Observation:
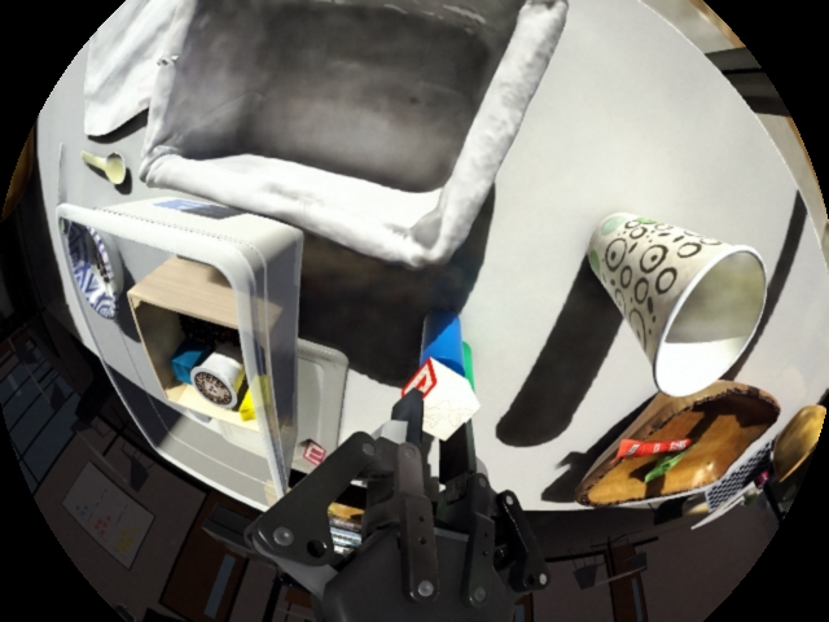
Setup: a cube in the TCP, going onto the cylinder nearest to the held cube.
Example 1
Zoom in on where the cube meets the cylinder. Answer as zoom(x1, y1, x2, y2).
zoom(370, 340, 500, 470)
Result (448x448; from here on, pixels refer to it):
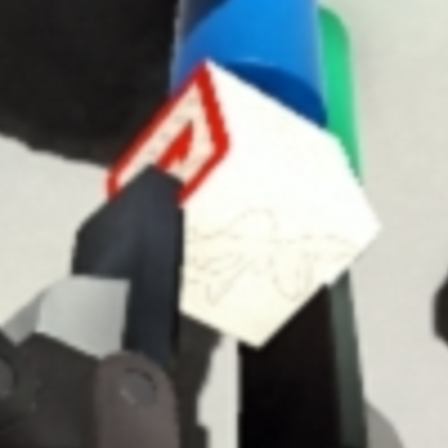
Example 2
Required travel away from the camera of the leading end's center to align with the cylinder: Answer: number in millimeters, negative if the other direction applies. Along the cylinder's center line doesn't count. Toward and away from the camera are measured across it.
-2
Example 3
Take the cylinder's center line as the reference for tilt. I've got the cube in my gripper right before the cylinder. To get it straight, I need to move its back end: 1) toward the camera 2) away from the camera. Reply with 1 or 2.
2
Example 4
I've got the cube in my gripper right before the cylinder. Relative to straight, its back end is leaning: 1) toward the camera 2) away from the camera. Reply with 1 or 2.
1
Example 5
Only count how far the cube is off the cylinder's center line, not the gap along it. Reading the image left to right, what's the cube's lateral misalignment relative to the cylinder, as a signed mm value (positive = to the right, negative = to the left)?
-4 mm
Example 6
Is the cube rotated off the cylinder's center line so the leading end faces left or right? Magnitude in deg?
10° left
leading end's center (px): (222, 158)
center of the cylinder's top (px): (247, 122)
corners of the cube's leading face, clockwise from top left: (204, 56), (337, 136), (237, 249), (104, 178)
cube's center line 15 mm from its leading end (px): (234, 205)
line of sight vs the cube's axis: 33°
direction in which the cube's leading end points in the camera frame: [-0.08, -0.30, 0.95]
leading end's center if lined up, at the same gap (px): (246, 150)
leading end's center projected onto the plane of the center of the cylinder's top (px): (223, 130)
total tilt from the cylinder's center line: 17°
